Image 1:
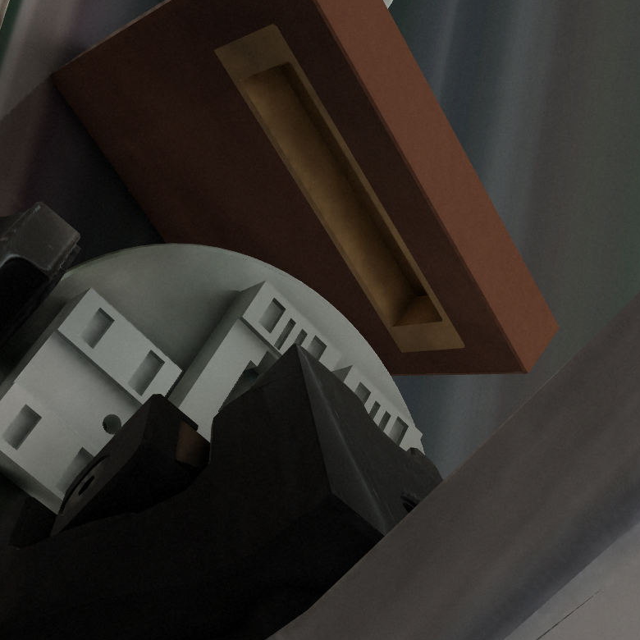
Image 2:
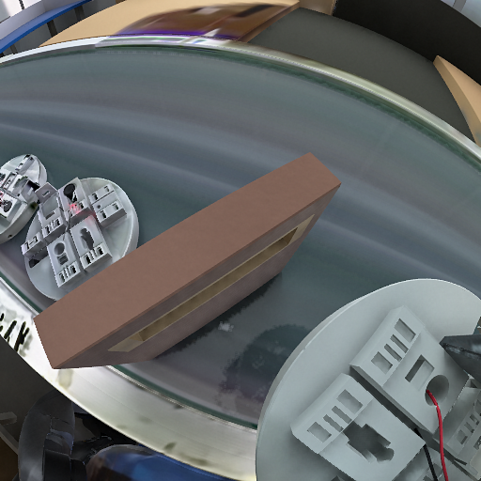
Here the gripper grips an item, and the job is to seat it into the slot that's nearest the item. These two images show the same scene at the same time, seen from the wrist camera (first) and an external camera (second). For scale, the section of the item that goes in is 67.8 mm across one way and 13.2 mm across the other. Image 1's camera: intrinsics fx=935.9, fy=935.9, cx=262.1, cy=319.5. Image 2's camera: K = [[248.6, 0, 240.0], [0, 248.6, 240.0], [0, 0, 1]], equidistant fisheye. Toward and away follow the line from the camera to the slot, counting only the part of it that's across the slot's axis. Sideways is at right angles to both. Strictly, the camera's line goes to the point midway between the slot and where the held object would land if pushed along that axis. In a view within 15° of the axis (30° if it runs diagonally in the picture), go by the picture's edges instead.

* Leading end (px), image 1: (328, 324)
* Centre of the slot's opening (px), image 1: (344, 204)
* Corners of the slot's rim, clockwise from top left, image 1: (239, 80), (288, 58), (444, 322), (391, 326)
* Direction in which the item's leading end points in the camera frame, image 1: [0.46, -0.72, 0.52]
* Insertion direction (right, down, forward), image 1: [0.59, -0.63, 0.50]
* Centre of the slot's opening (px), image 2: (218, 286)
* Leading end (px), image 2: (307, 338)
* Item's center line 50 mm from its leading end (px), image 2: (405, 426)
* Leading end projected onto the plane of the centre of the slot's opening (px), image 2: (246, 258)
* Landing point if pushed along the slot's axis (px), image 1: (406, 234)

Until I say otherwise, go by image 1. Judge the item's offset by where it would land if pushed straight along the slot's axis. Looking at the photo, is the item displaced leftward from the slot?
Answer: No

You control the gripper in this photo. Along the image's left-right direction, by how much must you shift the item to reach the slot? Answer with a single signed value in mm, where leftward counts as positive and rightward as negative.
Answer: +15 mm

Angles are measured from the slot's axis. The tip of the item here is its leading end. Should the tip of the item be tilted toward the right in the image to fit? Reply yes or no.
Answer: yes

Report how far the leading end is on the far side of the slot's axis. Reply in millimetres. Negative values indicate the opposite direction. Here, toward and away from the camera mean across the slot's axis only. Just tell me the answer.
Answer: -7

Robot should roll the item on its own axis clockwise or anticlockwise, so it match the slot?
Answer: clockwise

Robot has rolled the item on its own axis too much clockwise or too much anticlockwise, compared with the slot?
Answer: anticlockwise
